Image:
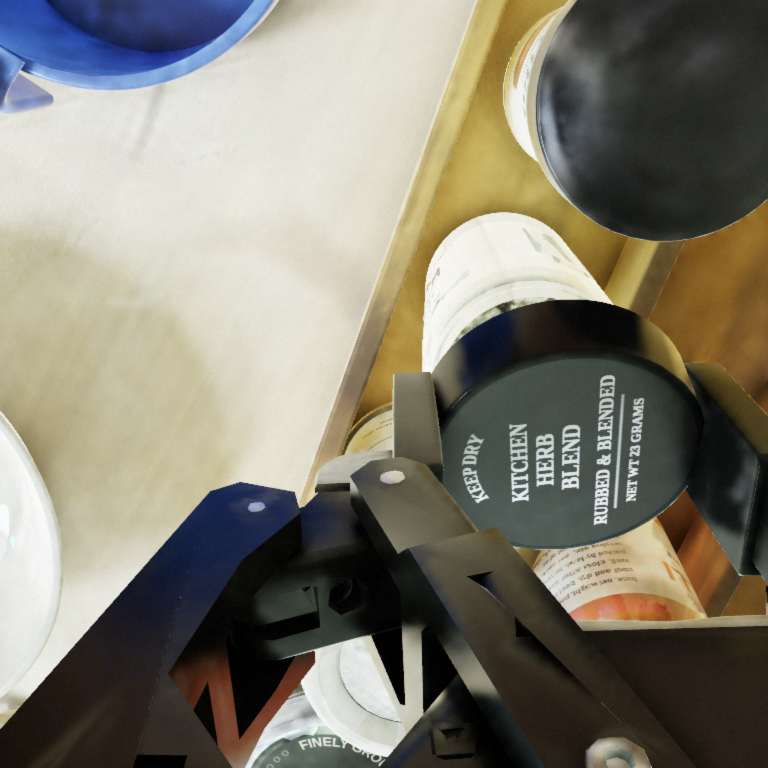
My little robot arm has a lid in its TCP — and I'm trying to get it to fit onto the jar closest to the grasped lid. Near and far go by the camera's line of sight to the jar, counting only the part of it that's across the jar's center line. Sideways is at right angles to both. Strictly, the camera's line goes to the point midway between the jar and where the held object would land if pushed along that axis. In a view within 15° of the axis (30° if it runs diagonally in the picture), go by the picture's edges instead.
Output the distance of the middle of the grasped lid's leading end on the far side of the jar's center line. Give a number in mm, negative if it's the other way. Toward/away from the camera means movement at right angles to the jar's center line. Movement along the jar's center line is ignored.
-3
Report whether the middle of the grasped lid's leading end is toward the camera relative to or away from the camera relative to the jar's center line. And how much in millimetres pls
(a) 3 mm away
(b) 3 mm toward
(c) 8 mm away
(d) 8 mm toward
b
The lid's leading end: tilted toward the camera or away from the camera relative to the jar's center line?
toward
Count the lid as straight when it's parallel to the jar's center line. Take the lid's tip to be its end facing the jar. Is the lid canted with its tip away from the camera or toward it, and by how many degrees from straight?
Tip toward the camera, 21°
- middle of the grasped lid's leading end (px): (552, 407)
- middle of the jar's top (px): (533, 389)
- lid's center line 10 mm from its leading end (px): (561, 444)
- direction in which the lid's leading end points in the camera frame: [-0.02, -0.63, 0.77]
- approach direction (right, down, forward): [0.05, -0.32, 0.95]
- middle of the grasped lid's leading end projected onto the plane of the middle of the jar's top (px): (539, 371)
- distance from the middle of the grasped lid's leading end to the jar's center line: 4 mm
